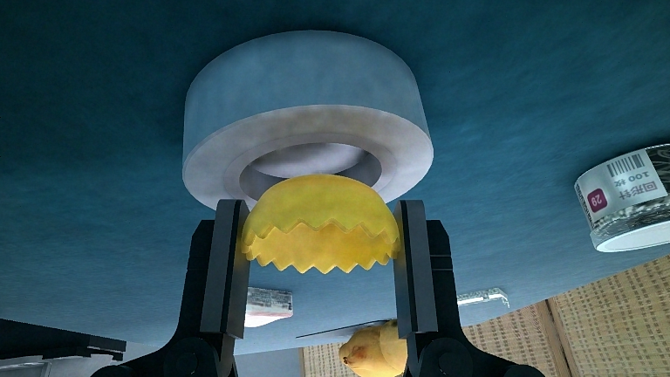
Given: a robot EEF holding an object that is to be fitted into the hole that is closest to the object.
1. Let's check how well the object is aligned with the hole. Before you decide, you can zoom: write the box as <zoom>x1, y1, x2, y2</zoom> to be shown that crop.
<zoom>150, 10, 480, 340</zoom>
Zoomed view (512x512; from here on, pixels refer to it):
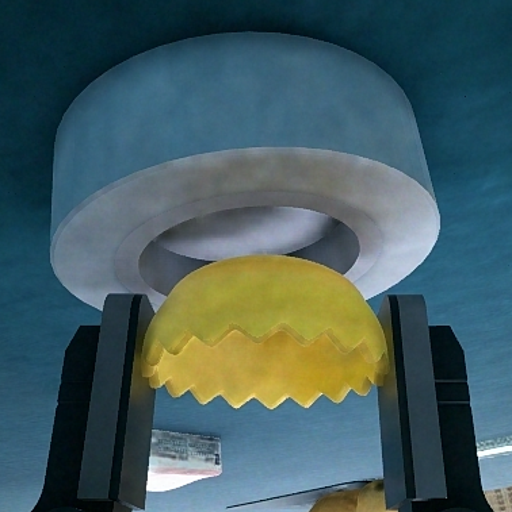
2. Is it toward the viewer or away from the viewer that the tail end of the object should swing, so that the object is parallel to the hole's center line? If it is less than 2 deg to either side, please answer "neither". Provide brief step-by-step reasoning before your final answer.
Leading end at x=266, y=283
20 mm back along its center line: x=265, y=378
If it were straight, that would be at x=277, y=377
The difference has a component of 0.2 px toward the viewer
At about 1.43 px/mm, that's 0.2 / 1.43 = 0.1 mm
Its tail end leans asin(0.1 / 20) = 0° that way
=> neither
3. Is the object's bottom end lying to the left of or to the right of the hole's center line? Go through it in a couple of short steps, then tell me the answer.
Leading end at x=266, y=283, hole at x=251, y=264
Gap along the axis ≈ 5.9 mm
Pushed straight in, it lands at x=263, y=257
Its miss has a component of 13.4 px to the right
Scale that way ≈ 4.77 px/mm
Offset = 13.4 / 4.77 = 2.8 mm
=> Right
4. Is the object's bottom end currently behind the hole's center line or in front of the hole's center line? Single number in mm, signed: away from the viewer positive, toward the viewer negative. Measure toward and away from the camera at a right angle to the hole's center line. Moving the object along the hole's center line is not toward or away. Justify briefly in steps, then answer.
Leading end at x=266, y=283, hole at x=251, y=264
Gap along the axis ≈ 5.9 mm
Pushed straight in, it lands at x=263, y=257
Its miss has a component of 5.3 px toward the viewer
Scale that way ≈ 2.1 px/mm
Offset = 5.3 / 2.1 = 2.5 mm
=> -2.5
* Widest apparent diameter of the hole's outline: 222 px
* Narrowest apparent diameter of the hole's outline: 99 px
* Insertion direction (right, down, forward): [-0.12, -0.90, 0.42]
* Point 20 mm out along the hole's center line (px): x=260, y=354
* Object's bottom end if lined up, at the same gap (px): x=253, y=289
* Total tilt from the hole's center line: 7 deg
